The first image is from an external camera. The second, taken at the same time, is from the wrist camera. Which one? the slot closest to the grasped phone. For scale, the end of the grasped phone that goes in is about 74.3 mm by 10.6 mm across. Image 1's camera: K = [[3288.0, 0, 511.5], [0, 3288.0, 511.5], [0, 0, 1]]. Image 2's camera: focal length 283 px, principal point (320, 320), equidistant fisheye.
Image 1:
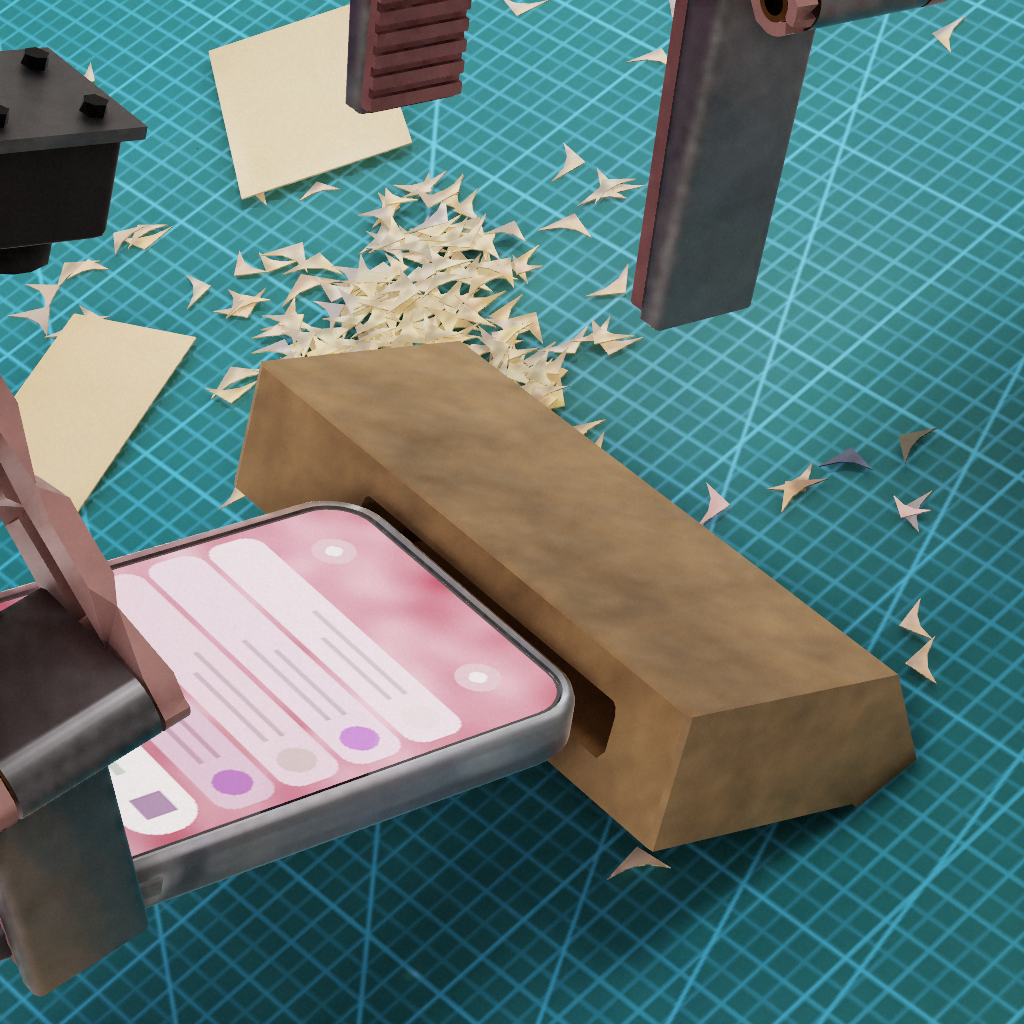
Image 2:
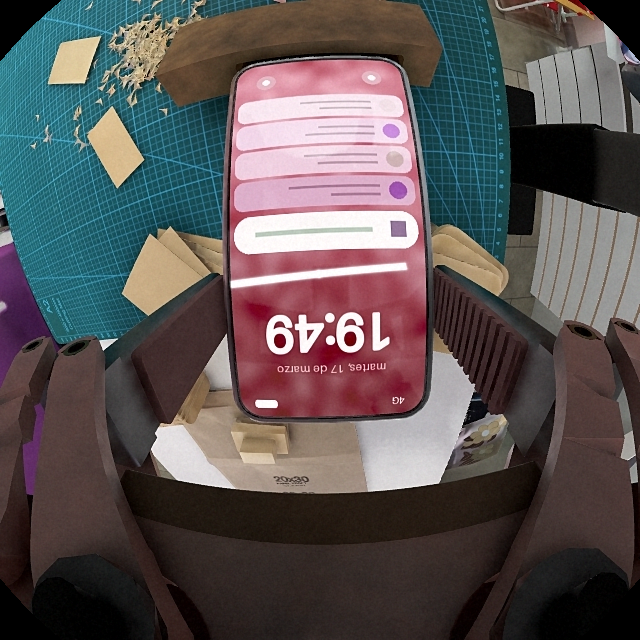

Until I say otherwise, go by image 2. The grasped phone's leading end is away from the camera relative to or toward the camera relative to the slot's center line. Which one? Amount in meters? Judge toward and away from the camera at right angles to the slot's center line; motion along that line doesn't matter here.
Toward, 0.0021 m

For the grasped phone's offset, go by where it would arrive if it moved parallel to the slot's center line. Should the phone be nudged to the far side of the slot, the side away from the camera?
Yes

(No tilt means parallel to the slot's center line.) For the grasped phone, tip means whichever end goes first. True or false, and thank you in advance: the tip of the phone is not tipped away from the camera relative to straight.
True

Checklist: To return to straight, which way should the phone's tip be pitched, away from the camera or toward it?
The tip should be pitched 8° away from the camera.

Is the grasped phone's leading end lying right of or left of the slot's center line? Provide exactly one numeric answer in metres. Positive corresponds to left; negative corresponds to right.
0.0003

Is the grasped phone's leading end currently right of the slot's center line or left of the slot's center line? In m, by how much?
Left, 0.0003 m

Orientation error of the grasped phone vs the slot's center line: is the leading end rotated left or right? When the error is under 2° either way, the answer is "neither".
neither

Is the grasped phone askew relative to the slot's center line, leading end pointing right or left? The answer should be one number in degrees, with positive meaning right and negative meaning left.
-1

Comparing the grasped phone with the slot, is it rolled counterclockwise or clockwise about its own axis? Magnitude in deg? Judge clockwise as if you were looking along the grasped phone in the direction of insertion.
Clockwise, 1°

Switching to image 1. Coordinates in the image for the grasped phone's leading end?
(469, 613)

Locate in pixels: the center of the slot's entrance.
(478, 622)

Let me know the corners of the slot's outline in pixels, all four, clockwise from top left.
(364, 492), (618, 705), (601, 762), (351, 547)

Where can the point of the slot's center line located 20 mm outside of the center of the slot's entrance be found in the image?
(389, 638)

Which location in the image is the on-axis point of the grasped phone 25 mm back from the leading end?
(353, 651)

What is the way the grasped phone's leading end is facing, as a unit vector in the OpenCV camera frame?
[0.79, -0.24, 0.57]

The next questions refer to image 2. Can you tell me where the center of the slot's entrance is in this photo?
(319, 62)

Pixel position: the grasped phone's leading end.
(318, 62)

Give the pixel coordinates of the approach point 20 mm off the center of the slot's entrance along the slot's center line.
(319, 88)

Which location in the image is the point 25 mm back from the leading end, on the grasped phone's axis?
(320, 102)

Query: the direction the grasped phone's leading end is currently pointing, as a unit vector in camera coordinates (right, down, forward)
[-0.04, -0.99, -0.12]

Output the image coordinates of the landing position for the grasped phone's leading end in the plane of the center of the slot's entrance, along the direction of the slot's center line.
(318, 59)

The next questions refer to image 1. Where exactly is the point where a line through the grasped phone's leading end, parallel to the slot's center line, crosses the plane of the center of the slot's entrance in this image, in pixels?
(480, 611)
